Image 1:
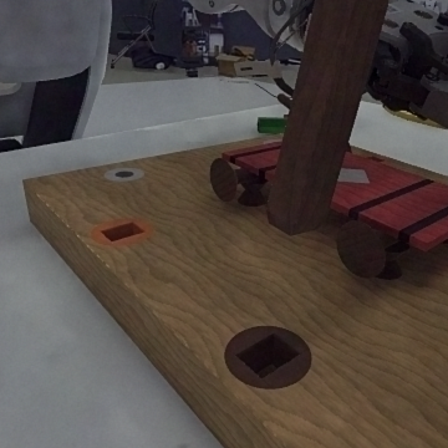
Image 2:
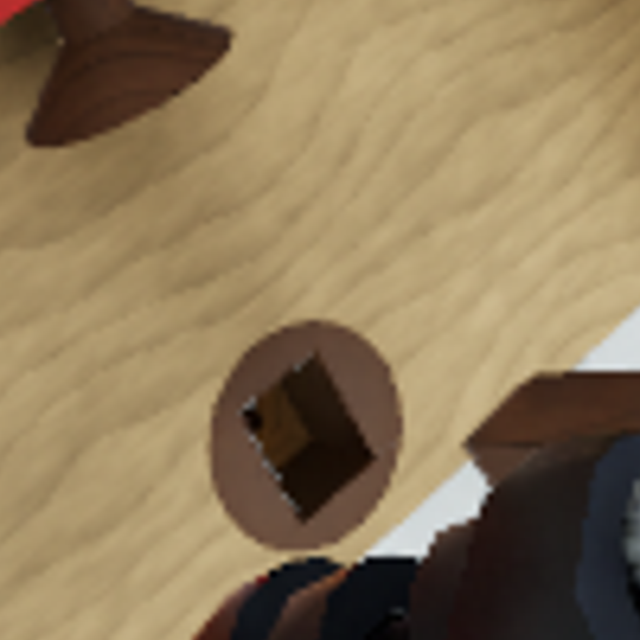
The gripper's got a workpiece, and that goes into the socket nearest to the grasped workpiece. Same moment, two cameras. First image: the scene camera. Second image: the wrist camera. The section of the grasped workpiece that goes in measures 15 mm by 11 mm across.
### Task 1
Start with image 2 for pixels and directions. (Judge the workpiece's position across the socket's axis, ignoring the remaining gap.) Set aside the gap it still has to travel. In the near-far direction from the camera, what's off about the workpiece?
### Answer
It's too near the camera.
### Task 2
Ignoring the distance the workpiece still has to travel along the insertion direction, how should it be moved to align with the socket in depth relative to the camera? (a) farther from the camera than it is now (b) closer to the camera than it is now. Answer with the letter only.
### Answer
a
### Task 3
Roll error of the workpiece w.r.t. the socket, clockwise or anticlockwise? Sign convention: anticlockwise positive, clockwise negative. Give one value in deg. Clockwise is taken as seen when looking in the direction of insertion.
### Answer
4
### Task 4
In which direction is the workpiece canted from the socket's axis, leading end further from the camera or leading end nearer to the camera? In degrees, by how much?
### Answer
Further, 5°
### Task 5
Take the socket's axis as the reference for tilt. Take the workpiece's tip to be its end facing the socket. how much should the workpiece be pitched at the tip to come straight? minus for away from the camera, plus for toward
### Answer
+5°
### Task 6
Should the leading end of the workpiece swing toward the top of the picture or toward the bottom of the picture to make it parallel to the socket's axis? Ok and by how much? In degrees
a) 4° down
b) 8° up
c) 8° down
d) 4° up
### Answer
b
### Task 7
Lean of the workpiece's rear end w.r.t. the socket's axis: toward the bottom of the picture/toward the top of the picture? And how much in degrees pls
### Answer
Up, 8°
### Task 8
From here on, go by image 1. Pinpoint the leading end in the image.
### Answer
(293, 226)
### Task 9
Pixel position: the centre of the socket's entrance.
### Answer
(268, 354)
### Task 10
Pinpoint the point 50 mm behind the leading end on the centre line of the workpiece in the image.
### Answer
(340, 46)
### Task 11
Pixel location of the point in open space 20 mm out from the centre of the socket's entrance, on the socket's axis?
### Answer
(272, 303)
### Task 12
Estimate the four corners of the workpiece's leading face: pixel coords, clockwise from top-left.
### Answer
(266, 223), (296, 216), (320, 230), (290, 237)
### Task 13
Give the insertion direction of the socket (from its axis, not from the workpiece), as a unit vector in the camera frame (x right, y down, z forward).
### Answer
[-0.07, 0.91, 0.42]
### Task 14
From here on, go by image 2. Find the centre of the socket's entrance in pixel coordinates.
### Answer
(308, 437)
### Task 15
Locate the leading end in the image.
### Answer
(519, 464)
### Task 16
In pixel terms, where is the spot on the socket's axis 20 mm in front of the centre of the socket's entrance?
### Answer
(406, 469)
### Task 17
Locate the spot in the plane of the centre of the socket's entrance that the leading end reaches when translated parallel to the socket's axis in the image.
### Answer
(282, 394)
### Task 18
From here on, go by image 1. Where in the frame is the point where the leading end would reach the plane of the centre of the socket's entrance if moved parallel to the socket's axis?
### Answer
(282, 345)
